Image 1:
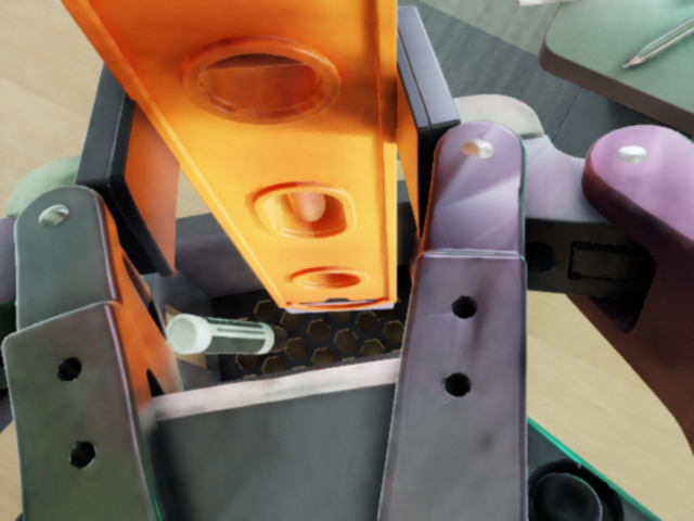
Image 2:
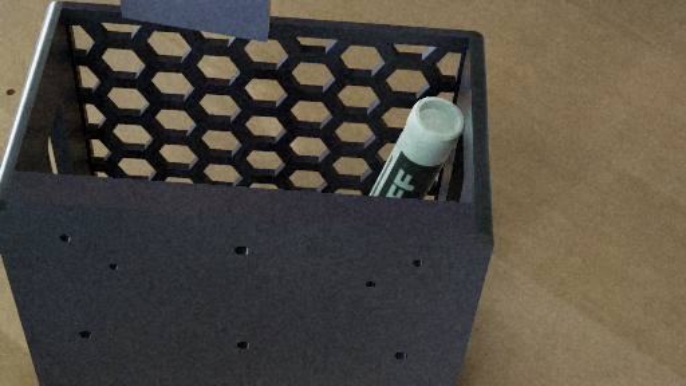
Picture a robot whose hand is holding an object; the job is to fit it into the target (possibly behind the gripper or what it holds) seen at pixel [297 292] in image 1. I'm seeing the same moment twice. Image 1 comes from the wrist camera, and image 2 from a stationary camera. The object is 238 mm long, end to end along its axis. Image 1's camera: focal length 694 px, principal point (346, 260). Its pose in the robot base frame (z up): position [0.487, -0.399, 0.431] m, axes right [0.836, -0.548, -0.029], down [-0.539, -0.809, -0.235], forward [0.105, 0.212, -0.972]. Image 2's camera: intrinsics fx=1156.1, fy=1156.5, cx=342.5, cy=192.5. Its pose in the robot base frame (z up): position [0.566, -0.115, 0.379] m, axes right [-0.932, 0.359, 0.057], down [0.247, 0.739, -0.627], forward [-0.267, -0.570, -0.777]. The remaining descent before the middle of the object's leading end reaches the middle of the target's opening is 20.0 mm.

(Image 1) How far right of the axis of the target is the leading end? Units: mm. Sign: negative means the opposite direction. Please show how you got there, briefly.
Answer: Leading end at (340, 300), target at (297, 292)
Gap along the axis ≈ 20.0 mm
Pushed straight in, it lands at (341, 308)
Its miss has a component of 44.3 px right
Scale that way ≈ 2.3 px/mm
Offset = 44.3 / 2.3 = 19.3 mm
Answer: +19.3

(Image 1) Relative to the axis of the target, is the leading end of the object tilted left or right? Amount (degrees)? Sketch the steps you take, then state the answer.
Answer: Leading end at (340, 300)
50 mm back along its center line: (332, 270)
If it were straight, that would be at (334, 273)
The difference has a component of 2.2 px left
At about 2.99 px/mm, that's 2.2 / 2.99 = 0.7 mm
Its top leans asin(0.7 / 50) = 1° that way, so its leading end points right
Answer: right, 1°

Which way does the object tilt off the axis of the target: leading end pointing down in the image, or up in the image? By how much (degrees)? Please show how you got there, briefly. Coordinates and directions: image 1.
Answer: Leading end at (340, 300)
50 mm back along its center line: (332, 270)
If it were straight, that would be at (334, 273)
The difference has a component of 3.5 px up in the image
At about 2.93 px/mm, that's 3.5 / 2.93 = 1.2 mm
Its top leans asin(1.2 / 50) = 1° that way, so its leading end points down in the image
Answer: down, 1°

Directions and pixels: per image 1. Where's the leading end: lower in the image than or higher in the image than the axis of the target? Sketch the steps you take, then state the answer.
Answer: Leading end at (340, 300), target at (297, 292)
Gap along the axis ≈ 20.0 mm
Pushed straight in, it lands at (341, 308)
Its miss has a component of 16.7 px down in the image
Scale that way ≈ 2.28 px/mm
Offset = 16.7 / 2.28 = 7.3 mm
Answer: lower
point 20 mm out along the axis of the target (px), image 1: (292, 283)
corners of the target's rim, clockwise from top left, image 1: (147, 245), (424, 197), (454, 341), (163, 392)
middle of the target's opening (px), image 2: (256, 100)
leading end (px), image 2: (196, 19)
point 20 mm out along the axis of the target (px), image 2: (256, 49)
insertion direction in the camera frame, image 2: [-0.06, 0.63, 0.78]
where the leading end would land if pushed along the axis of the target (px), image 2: (199, 70)
